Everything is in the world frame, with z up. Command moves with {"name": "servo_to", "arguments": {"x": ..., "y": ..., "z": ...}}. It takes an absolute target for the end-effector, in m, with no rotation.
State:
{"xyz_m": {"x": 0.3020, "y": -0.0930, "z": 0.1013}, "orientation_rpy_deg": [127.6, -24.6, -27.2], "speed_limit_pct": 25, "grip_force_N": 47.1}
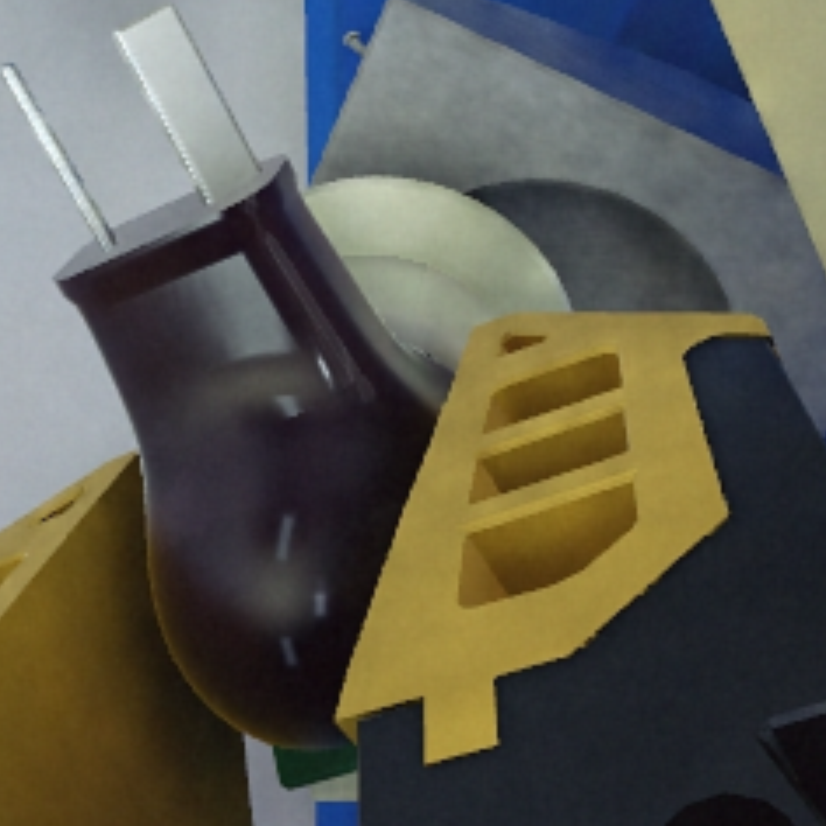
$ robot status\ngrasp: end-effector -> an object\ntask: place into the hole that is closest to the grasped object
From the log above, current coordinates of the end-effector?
{"x": 0.3020, "y": -0.0930, "z": 0.1013}

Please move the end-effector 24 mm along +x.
{"name": "servo_to", "arguments": {"x": 0.3260, "y": -0.0930, "z": 0.1013}}
